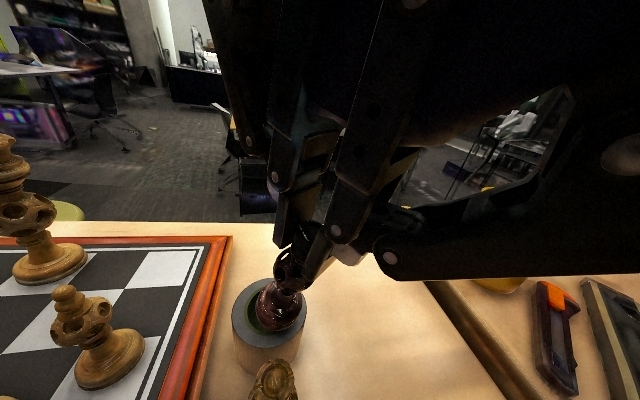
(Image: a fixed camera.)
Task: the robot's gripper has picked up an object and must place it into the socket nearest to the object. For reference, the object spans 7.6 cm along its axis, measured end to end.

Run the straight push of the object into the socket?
No. Tilt the object's back end 9 degrees left and 6 degrees away from the camera, pivoting on its lower end. Move the object 4.7 mm left and 3.1 mm away from the camera. Then push it straight in.
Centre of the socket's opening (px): (270, 307)
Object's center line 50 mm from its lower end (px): (296, 263)
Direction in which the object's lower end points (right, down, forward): [-0.32, 0.77, 0.55]
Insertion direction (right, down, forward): [-0.16, 0.85, 0.50]
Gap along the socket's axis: 5.7 mm
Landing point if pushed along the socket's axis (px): (277, 311)
